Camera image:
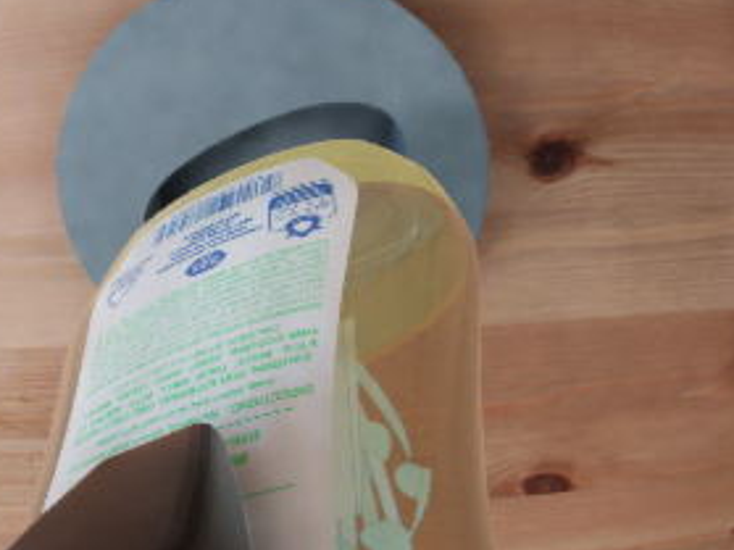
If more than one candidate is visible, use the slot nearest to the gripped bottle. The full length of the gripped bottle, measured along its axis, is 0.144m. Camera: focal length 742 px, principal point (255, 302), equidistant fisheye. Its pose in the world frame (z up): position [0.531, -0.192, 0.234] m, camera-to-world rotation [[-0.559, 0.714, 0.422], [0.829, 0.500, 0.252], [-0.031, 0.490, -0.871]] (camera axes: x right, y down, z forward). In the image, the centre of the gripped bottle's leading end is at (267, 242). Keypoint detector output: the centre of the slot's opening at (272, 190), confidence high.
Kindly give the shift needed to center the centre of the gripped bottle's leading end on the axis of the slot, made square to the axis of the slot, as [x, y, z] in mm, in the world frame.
[5.2, 4.2, 0.0]

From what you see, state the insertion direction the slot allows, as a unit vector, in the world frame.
[0.00, 0.00, -1.00]

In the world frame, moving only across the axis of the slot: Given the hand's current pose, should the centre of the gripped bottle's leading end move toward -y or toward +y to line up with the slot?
+y

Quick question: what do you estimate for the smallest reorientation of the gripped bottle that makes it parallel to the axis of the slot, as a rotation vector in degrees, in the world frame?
[0, -1, 0]

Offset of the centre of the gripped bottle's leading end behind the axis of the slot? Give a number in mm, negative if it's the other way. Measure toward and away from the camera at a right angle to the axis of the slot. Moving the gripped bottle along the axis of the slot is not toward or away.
-6.6

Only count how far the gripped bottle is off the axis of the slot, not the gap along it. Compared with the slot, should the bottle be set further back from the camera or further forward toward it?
Further back
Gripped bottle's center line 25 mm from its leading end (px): (263, 302)
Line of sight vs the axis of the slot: 21°
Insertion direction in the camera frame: [0.03, -0.49, 0.87]
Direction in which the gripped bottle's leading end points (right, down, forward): [0.04, -0.50, 0.86]
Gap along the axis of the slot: 48.6 mm
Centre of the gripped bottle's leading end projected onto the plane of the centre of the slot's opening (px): (270, 167)
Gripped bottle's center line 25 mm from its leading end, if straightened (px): (265, 300)
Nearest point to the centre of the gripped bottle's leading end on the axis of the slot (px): (270, 270)
